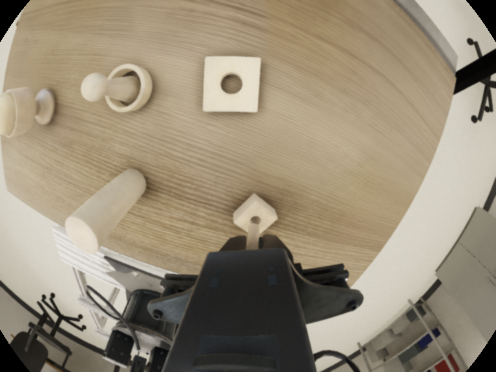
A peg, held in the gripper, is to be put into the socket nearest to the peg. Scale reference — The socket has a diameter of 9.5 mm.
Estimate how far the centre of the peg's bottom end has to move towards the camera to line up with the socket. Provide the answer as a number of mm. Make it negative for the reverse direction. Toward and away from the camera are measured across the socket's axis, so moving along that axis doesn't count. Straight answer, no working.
-7.1

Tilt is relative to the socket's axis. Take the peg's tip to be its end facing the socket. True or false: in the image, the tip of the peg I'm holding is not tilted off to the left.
True
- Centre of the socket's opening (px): (255,220)
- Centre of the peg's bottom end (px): (253,227)
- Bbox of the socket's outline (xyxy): [250, 216, 260, 225]
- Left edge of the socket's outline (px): (250,221)
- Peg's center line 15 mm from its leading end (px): (253,238)
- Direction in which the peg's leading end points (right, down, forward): [0.01, -0.40, 0.92]
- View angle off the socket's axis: 34 degrees
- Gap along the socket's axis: 19.2 mm
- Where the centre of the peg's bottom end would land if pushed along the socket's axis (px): (251,215)
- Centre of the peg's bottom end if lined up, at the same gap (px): (258,233)
